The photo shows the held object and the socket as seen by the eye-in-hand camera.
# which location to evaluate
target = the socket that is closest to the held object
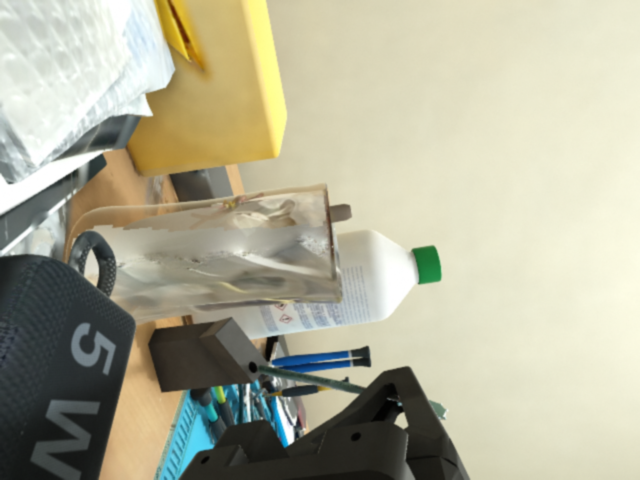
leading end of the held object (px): (259, 368)
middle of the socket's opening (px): (252, 367)
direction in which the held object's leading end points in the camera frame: [-0.62, 0.13, 0.78]
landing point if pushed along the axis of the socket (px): (258, 368)
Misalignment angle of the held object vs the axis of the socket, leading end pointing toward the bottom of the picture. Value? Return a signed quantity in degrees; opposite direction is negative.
-9
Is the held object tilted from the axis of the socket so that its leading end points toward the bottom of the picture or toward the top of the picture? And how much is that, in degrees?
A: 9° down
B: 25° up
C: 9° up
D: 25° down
C
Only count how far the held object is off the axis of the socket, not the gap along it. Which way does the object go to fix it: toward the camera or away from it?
Toward the camera, 4.3 mm.
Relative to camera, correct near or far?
Near
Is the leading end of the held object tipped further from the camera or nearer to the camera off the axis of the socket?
further
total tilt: 9°
